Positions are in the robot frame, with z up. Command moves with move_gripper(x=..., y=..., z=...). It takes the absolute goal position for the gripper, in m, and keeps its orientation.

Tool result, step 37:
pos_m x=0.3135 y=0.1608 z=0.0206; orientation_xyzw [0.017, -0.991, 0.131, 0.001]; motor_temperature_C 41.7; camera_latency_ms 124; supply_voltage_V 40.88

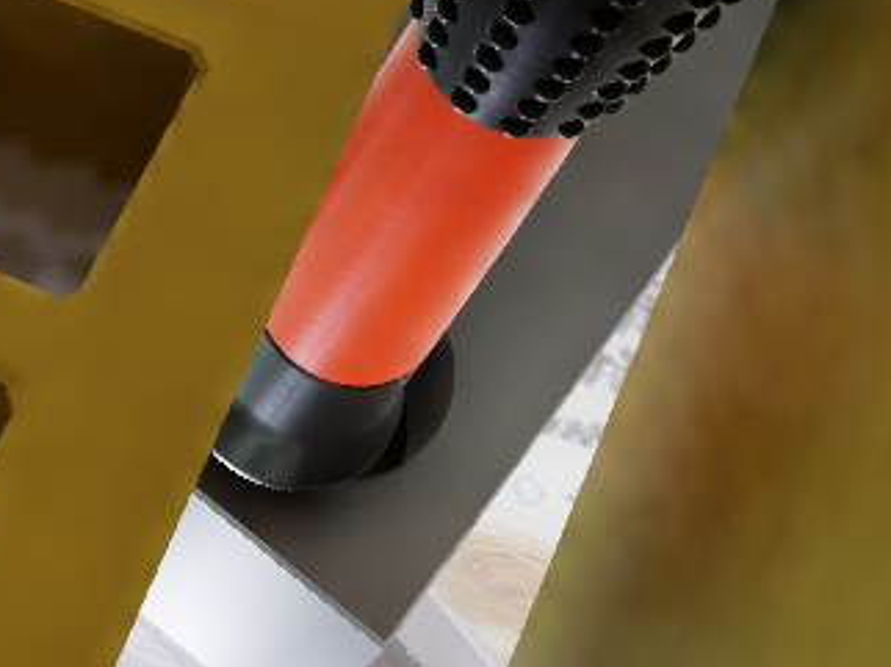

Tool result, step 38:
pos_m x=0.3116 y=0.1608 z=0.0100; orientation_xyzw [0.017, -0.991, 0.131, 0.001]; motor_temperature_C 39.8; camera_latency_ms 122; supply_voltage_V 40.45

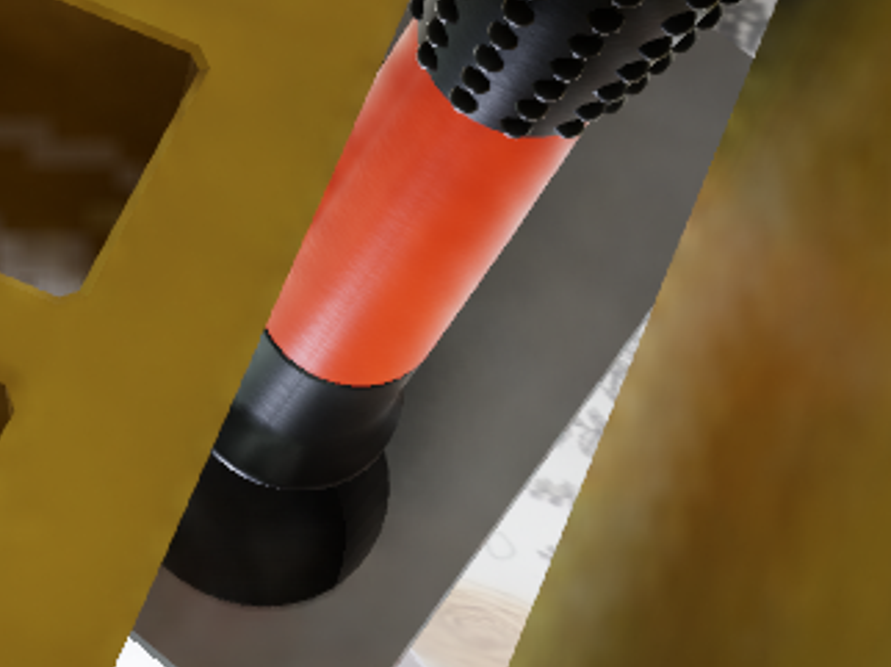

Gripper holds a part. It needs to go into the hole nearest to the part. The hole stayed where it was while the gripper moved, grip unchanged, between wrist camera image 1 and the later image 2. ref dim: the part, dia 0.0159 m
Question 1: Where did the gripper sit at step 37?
x=0.3135 y=0.1608 z=0.0206
